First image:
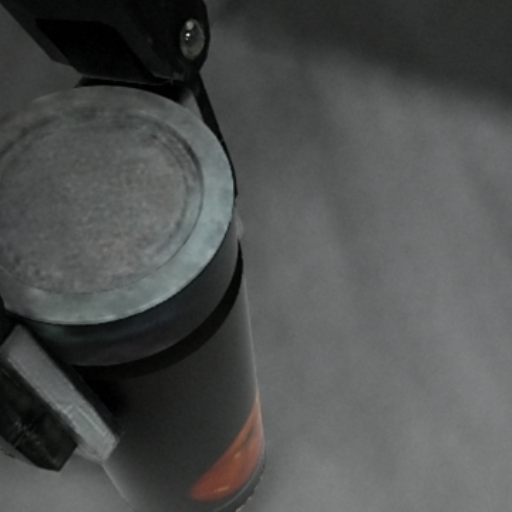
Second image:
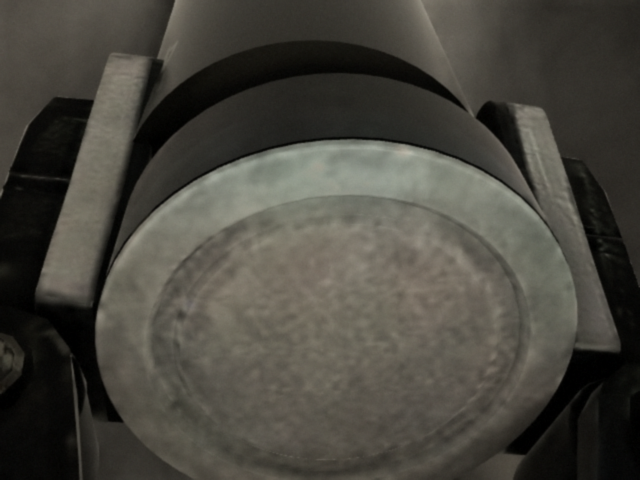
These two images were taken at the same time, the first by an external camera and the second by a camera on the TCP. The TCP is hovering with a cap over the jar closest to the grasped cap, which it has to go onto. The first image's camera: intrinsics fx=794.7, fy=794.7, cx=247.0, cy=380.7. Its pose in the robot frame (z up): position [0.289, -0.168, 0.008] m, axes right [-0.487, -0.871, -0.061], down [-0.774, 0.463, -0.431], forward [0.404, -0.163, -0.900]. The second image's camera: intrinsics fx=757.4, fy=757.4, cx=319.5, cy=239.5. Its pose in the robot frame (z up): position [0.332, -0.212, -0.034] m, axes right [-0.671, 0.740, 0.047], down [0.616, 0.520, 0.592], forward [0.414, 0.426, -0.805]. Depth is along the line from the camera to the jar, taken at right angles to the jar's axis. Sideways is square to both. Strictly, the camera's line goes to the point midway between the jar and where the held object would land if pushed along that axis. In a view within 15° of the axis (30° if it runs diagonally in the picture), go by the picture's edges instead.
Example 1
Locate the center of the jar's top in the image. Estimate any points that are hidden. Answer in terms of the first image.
(120, 269)
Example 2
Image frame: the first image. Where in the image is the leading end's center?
(106, 247)
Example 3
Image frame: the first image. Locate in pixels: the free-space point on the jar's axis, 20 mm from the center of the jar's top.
(91, 190)
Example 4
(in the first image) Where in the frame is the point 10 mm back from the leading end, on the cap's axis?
(92, 206)
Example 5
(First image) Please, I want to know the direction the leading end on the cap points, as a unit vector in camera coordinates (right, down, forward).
[0.03, 0.42, 0.91]
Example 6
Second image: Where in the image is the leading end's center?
(329, 268)
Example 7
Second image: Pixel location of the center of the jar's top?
(309, 220)
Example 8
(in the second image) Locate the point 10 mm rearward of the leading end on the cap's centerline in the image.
(337, 337)
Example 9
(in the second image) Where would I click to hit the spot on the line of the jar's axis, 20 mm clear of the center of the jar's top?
(317, 353)
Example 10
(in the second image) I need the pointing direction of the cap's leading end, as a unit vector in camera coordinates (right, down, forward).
[-0.05, -0.57, 0.82]
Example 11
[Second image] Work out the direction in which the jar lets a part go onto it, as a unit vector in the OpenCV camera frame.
[-0.05, -0.59, 0.80]
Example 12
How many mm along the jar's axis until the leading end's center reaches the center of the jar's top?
8.7 mm
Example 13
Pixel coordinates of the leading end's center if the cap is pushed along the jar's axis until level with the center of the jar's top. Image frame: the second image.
(325, 218)
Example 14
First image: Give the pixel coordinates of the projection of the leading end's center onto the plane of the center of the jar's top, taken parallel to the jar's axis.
(117, 278)
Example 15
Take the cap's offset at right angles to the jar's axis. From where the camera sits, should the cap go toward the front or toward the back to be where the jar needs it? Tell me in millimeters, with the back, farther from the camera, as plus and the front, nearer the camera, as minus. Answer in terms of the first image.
+1.5 mm
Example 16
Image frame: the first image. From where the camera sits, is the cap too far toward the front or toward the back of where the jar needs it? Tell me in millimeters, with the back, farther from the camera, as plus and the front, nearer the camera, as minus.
-1.5 mm
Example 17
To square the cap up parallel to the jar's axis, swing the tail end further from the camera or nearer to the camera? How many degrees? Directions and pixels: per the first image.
further, 1°
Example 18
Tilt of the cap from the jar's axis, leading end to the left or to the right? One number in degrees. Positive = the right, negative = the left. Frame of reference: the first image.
-1
